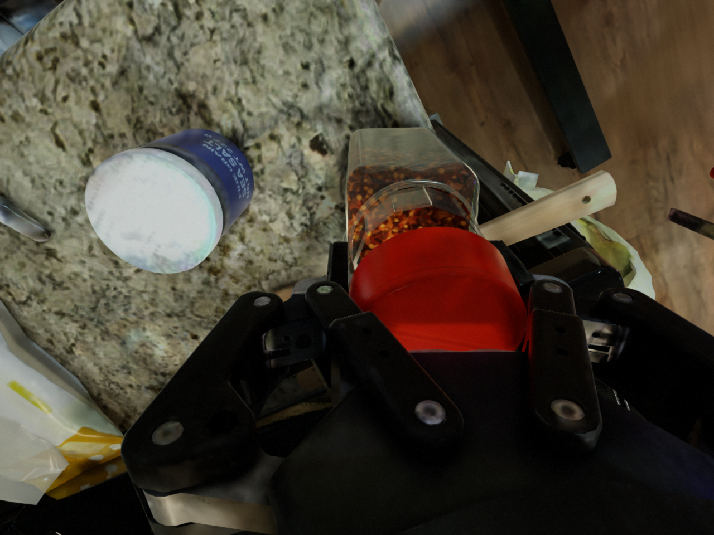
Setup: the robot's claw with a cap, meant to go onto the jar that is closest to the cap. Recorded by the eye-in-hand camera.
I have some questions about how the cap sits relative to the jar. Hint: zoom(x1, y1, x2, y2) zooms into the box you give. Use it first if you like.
zoom(270, 110, 550, 390)
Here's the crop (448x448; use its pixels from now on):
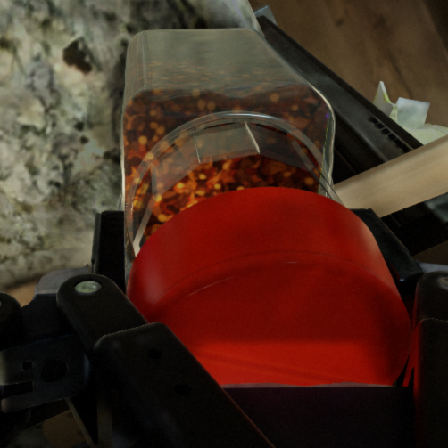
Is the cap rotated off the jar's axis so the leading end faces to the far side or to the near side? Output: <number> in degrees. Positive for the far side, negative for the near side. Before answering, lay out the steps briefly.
If it were straight, the cap would be seen about 33° from end-on
It's seen about 45° from end-on
Its tail end leans 45 - 33 = 12° to the far side, so its leading end points to the near side
Final answer: -12
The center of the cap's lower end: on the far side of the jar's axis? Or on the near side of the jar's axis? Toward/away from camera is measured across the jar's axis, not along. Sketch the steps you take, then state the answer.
Leading end at x=252, y=290, jar at x=241, y=251
Gap along the axis ≈ 8.7 mm
Pushed straight on, it lands at x=246, y=270
Its miss has a component of 20.4 px to the far side
Scale that way ≈ 3.66 px/mm
Offset = 20.4 / 3.66 = 5.6 mm
Final answer: far side
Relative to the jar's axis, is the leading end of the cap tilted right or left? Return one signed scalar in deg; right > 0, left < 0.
4
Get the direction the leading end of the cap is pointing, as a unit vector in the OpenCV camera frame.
[-0.01, -0.65, 0.76]
